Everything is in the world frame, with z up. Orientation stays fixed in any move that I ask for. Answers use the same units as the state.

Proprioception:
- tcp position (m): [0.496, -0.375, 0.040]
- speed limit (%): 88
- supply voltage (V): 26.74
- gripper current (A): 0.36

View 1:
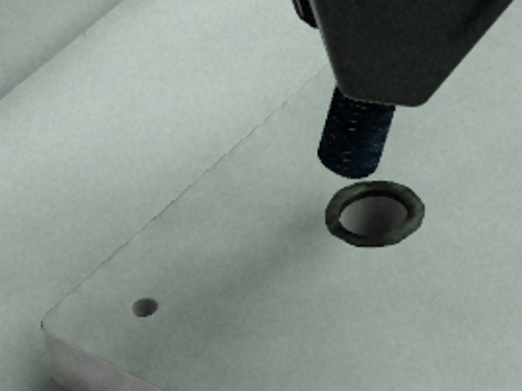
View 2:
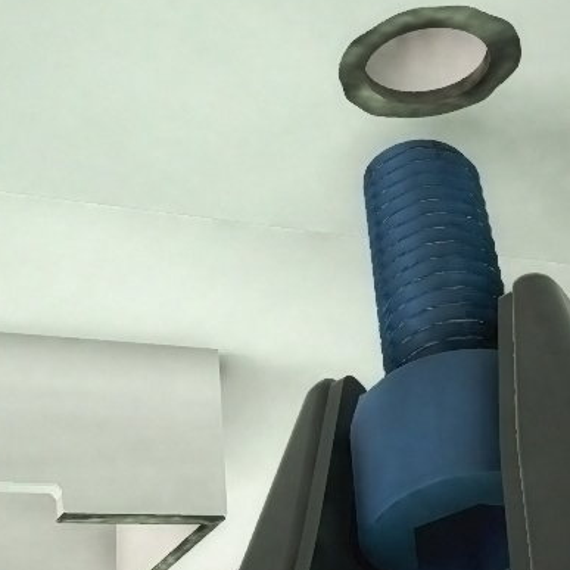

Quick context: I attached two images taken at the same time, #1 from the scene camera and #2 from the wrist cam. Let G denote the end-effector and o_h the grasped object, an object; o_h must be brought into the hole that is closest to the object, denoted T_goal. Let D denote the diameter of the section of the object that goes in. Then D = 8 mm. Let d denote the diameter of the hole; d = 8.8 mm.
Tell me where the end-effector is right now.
[0.496, -0.375, 0.040]

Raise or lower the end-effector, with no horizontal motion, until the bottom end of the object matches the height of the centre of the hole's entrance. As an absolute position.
[0.496, -0.375, 0.032]

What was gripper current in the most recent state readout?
0.36 A
